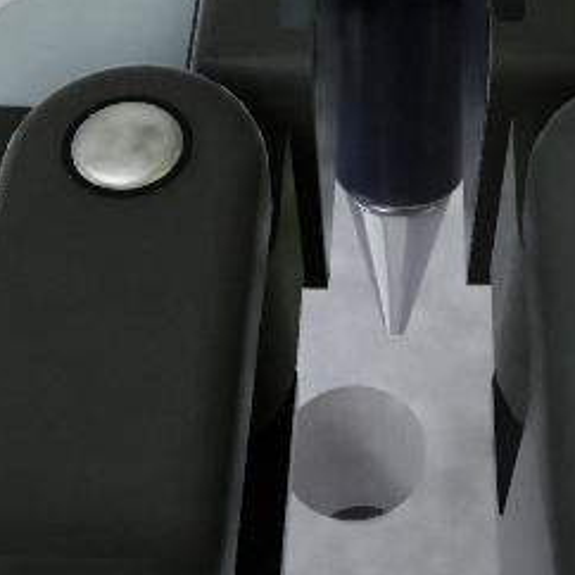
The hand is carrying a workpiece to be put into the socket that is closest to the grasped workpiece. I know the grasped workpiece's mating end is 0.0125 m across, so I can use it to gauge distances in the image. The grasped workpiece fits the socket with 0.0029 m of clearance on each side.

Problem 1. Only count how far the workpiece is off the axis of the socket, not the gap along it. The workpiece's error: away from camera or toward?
Toward the camera.
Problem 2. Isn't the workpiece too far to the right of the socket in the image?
Yes
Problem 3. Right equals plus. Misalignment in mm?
5.1 mm
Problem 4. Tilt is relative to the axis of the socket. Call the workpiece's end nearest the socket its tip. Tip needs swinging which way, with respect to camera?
Away from the camera.
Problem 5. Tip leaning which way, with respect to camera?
Toward the camera.
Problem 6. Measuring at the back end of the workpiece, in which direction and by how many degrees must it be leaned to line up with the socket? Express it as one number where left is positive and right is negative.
+2°
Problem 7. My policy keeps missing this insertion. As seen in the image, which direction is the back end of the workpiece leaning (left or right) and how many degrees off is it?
Right, 2 degrees
